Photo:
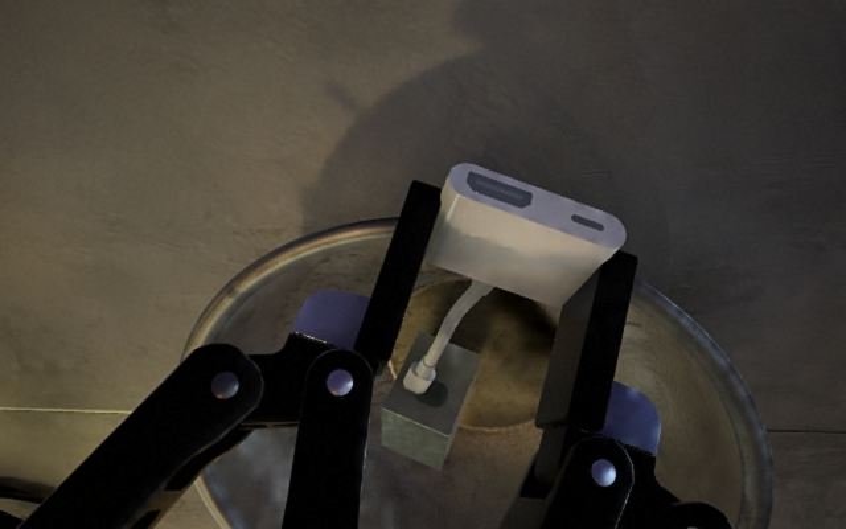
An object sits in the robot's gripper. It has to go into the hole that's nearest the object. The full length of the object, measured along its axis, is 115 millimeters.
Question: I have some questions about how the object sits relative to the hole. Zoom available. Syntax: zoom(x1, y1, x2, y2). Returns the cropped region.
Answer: zoom(330, 300, 470, 440)
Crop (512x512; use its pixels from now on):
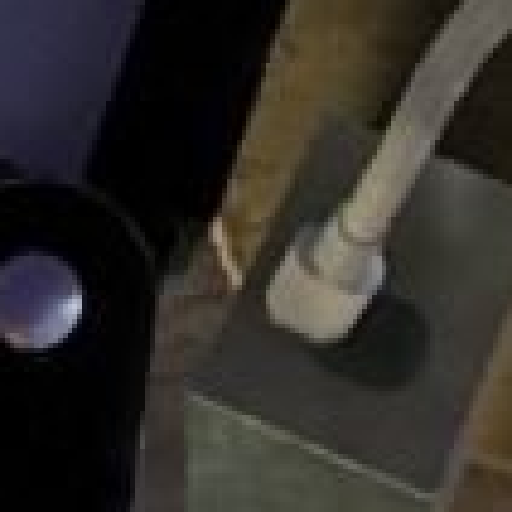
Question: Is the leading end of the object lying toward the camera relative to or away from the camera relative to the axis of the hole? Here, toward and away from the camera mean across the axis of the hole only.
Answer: toward
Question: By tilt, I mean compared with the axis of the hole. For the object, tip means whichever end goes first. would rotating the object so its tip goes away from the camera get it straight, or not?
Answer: no
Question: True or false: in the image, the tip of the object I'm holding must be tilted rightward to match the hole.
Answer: True
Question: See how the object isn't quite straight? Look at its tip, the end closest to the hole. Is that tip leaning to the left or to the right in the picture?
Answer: Left
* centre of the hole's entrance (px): (365, 335)
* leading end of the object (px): (294, 330)
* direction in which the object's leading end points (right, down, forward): [-0.23, 0.49, 0.84]
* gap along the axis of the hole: 1.8 mm
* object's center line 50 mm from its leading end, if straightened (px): (317, 75)
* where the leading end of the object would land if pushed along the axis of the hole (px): (293, 337)
